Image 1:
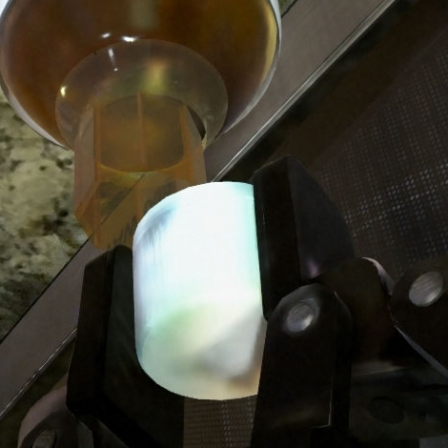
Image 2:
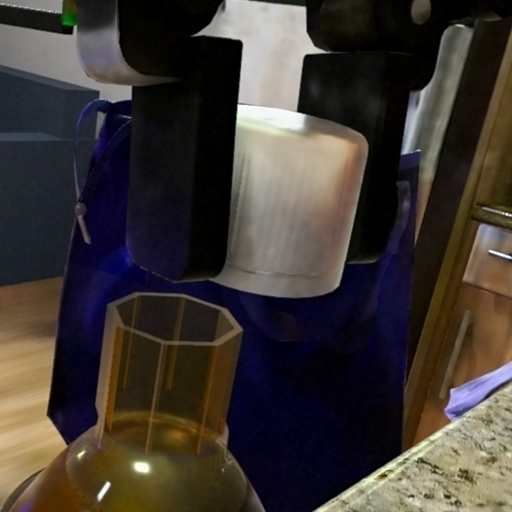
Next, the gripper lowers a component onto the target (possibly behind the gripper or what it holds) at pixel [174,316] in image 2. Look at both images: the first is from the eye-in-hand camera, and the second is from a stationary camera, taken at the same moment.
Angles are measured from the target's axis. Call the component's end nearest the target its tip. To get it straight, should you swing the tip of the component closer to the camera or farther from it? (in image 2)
closer

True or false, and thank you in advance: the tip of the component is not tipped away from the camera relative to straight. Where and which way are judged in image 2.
False

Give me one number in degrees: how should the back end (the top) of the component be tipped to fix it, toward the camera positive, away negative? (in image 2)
-3°

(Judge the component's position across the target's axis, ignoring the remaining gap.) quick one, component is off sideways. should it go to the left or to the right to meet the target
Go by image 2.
to the left

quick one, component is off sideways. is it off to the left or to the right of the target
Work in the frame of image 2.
to the right

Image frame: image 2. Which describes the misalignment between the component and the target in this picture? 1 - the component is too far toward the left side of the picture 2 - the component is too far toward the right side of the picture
2

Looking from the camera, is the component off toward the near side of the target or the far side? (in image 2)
Far side

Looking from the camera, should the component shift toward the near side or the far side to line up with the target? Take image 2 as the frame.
Near side

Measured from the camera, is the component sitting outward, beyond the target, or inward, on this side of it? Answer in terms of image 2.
Outward
